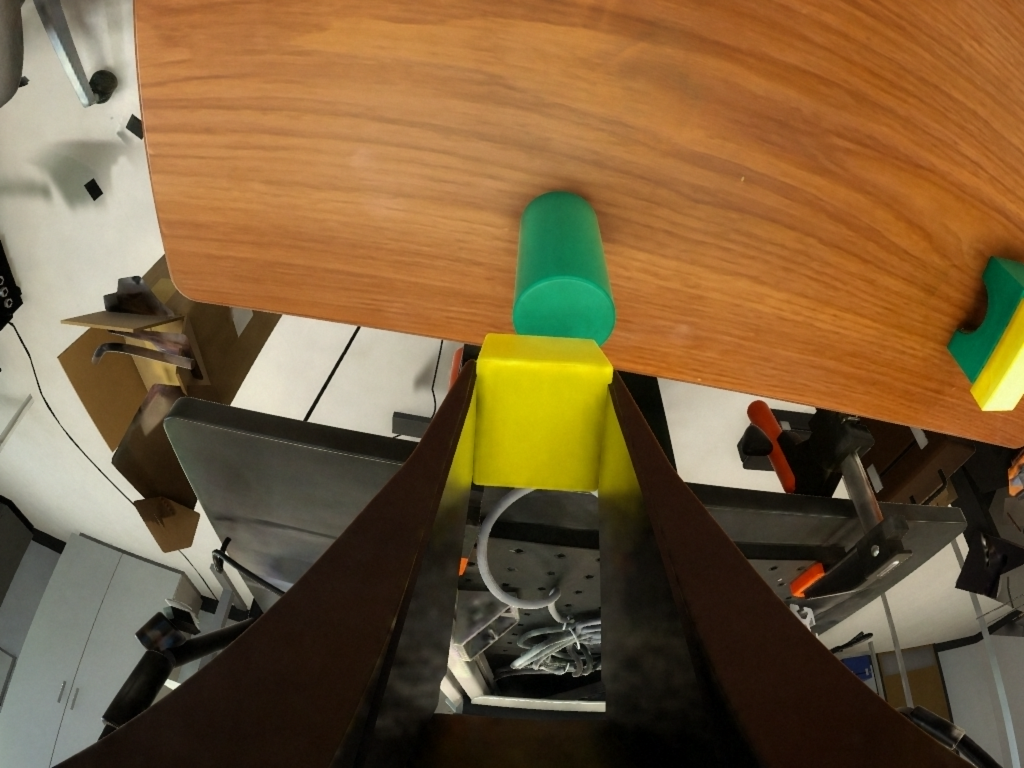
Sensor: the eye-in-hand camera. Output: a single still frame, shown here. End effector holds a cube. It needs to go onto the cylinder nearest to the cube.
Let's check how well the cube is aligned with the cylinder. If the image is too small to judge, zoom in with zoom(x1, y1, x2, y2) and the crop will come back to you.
zoom(320, 170, 700, 550)
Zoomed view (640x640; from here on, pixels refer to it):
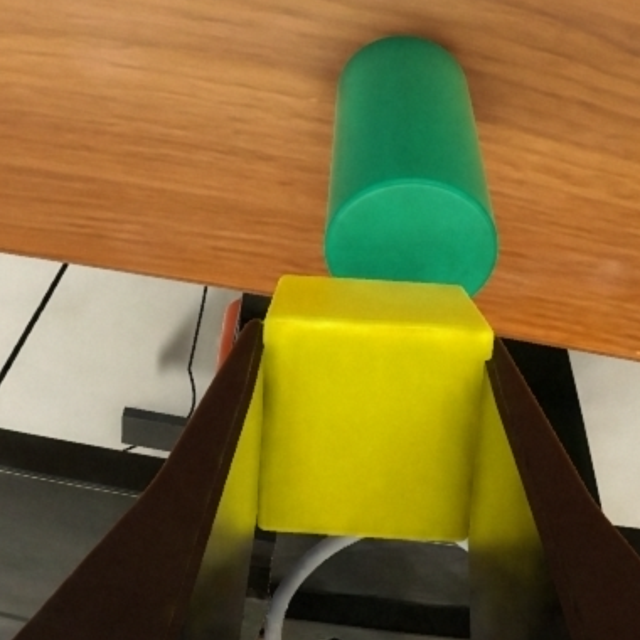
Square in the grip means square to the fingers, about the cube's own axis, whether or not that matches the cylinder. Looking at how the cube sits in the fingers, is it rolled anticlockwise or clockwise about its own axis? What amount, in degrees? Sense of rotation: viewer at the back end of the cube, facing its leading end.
1° clockwise
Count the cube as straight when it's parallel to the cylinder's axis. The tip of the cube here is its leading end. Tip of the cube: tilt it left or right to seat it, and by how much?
Right by 2°
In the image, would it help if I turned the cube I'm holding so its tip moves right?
Yes
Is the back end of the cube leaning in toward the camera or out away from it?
toward
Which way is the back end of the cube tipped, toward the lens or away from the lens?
Toward the lens
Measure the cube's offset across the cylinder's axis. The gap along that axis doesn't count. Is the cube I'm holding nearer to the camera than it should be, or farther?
It's farther than it should be.
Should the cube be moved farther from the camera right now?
No
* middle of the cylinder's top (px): (411, 254)
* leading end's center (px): (365, 371)
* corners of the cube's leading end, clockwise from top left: (279, 271), (464, 284), (445, 464), (271, 452)
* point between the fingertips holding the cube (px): (364, 339)
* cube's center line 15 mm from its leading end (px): (366, 402)
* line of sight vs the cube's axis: 17°
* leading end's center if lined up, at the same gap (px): (414, 326)
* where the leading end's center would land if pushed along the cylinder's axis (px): (367, 298)
